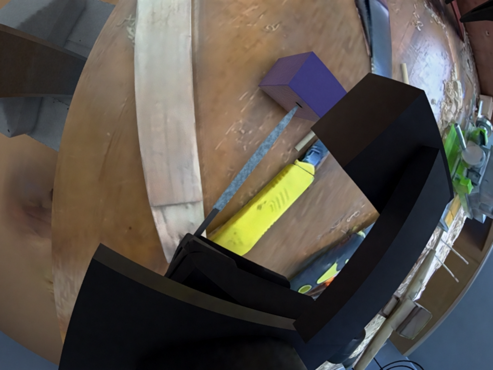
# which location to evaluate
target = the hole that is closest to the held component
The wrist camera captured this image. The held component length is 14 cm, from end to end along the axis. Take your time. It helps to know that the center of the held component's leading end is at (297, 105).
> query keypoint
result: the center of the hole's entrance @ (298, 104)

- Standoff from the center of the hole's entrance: 1 mm

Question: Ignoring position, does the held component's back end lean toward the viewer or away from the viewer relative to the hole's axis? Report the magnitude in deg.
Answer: 2 degrees toward
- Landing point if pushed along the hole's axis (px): (298, 104)

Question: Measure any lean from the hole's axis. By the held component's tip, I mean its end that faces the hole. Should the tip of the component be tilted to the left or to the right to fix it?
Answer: The tip should be tilted to the left.

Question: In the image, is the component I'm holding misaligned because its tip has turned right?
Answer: Yes
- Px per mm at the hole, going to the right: 1.6

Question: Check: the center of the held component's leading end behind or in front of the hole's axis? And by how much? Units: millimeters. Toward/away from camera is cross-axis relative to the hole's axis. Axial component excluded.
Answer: Hard to tell from this view: somewhere between 1 mm in front and 9 mm behind. A closer look or another angle would help.
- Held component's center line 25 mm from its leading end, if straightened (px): (275, 137)
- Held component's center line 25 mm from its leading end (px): (273, 135)
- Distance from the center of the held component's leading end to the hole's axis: 1 mm
